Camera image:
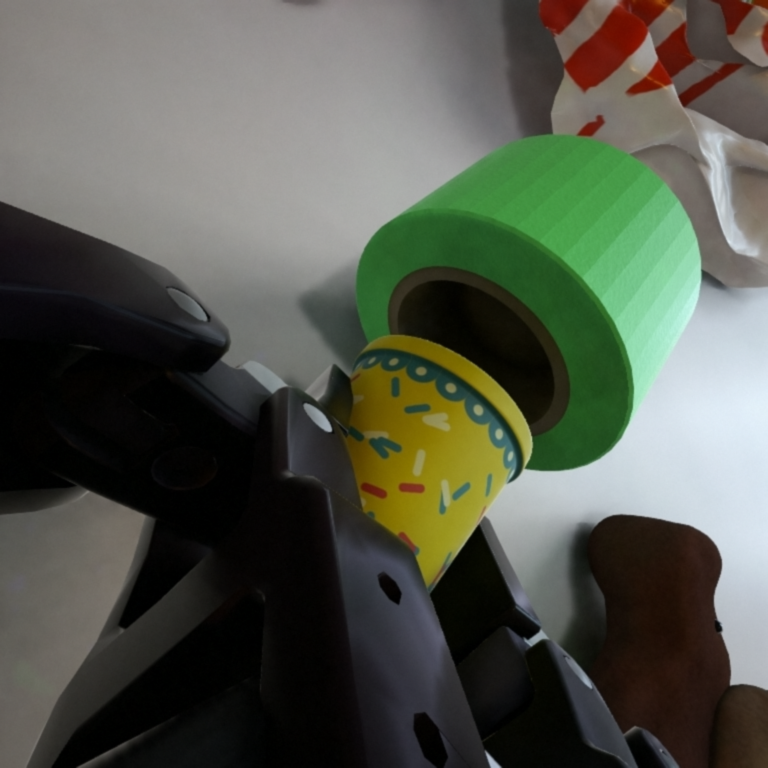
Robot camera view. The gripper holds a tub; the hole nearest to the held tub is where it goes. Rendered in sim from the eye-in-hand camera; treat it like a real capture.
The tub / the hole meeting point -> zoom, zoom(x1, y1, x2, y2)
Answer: zoom(280, 140, 680, 540)
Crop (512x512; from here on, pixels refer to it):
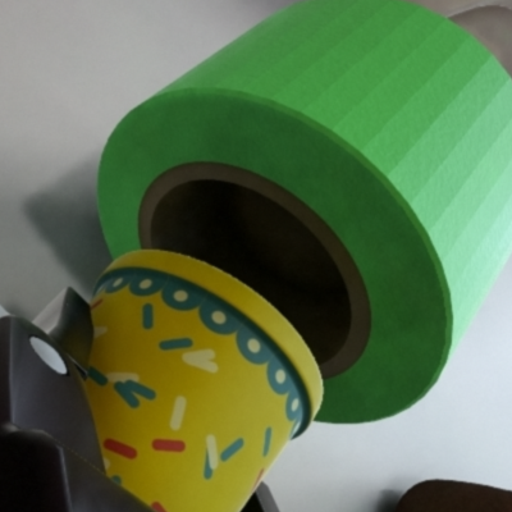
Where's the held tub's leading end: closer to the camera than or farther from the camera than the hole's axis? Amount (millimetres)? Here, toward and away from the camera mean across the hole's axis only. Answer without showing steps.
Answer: 2.2 mm closer
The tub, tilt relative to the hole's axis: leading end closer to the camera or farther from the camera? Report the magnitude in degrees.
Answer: 1.4° closer
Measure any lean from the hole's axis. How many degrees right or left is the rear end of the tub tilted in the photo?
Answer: 5.8° right.
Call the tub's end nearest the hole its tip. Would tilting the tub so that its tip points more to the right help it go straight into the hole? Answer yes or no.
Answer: yes
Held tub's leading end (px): (205, 343)
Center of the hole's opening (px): (240, 281)
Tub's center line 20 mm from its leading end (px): (147, 423)
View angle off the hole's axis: 52.0°
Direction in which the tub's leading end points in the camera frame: [0.57, -0.68, 0.46]
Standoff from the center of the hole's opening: 18.4 mm
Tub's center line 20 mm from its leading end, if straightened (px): (139, 415)
